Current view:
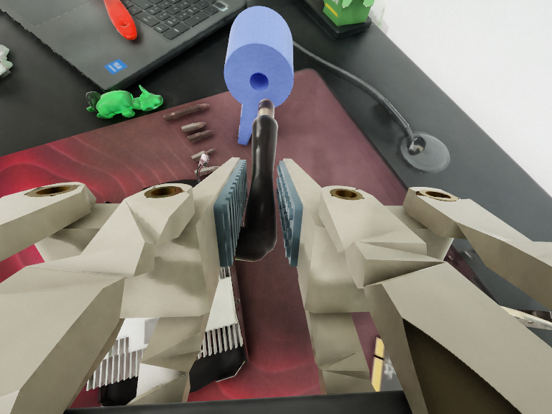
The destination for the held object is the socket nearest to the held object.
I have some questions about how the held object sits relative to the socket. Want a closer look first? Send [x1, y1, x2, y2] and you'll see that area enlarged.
[200, 50, 320, 170]
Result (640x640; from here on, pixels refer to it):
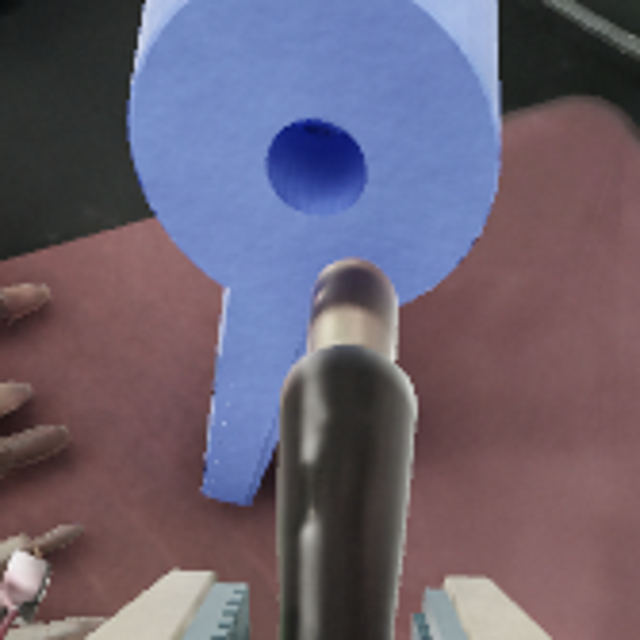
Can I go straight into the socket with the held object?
No. Swing the held object's tail end 10 degrees farther from the camera, pivoting on its leading end. Move the held object 6.0 mm left and 2.0 mm farther from the camera. Then slide it straight in.
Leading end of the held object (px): [354, 292]
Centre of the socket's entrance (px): [316, 170]
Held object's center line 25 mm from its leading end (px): [346, 415]
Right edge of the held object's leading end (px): [394, 297]
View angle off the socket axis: 36 degrees
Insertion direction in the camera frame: [0.02, -0.94, 0.35]
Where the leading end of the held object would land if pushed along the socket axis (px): [360, 162]
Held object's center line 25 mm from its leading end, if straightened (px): [347, 445]
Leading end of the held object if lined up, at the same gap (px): [308, 299]
